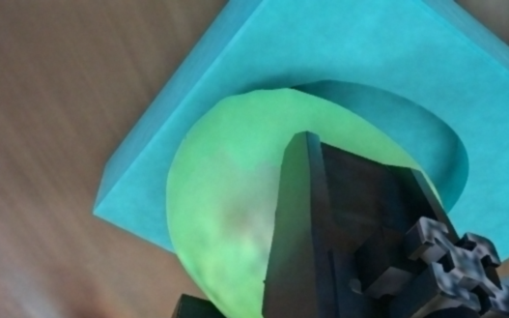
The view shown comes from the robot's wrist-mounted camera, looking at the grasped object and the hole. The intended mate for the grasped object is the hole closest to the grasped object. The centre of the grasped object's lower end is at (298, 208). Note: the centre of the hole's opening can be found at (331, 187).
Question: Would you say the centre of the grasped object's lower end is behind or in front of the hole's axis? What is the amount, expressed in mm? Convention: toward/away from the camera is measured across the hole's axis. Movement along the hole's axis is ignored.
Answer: In front, 7.7 mm
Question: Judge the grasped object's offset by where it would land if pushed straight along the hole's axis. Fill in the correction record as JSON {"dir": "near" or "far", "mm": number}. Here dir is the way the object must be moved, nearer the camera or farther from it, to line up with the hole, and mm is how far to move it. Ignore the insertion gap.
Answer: {"dir": "far", "mm": 7.7}
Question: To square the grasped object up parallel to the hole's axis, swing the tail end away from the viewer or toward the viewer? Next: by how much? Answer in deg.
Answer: Away, 11°
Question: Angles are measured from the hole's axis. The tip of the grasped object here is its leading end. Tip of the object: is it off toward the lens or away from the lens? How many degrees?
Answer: Away from the lens, 11°
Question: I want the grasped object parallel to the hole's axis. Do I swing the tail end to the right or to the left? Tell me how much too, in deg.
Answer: Right, 18°
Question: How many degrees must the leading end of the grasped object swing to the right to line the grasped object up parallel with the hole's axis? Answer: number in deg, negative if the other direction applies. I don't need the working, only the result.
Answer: -18
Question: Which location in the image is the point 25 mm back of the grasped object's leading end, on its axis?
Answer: (266, 276)
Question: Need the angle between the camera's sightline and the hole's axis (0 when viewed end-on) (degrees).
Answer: 43°
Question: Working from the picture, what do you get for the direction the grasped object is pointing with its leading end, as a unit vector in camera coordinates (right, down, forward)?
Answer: [0.40, -0.55, 0.74]
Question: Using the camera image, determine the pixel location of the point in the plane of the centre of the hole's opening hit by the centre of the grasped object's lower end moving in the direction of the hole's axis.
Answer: (295, 169)
